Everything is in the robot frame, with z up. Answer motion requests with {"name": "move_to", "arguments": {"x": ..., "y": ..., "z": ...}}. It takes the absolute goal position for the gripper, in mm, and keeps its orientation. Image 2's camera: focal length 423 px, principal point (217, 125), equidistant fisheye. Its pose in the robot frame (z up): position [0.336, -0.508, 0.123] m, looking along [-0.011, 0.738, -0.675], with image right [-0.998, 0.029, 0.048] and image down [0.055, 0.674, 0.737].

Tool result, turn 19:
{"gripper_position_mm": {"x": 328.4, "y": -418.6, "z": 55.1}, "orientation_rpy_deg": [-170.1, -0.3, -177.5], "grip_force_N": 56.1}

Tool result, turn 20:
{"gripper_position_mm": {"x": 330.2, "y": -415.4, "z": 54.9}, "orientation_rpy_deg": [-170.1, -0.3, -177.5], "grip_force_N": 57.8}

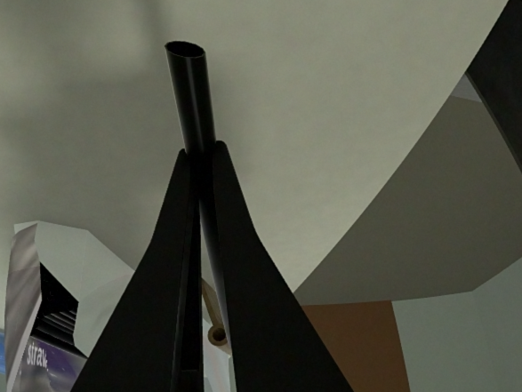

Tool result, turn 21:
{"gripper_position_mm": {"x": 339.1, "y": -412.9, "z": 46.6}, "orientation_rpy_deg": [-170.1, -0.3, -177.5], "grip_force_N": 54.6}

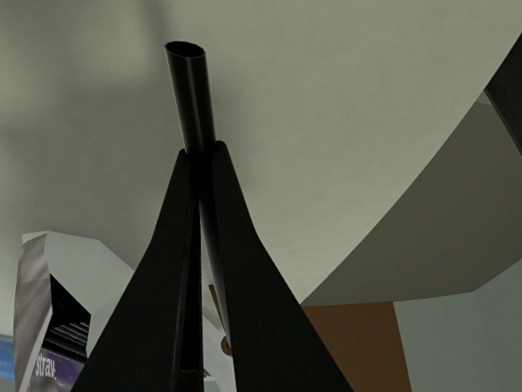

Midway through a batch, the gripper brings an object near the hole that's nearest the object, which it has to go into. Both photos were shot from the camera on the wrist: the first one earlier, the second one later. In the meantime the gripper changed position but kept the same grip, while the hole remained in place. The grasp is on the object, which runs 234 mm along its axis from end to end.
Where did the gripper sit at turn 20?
{"x": 330.2, "y": -415.4, "z": 54.9}
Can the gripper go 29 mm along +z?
{"name": "move_to", "arguments": {"x": 339.1, "y": -412.9, "z": 75.6}}
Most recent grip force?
54.6 N
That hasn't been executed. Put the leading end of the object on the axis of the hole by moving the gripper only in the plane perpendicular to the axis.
{"name": "move_to", "arguments": {"x": 342.5, "y": -412.0, "z": 45.2}}
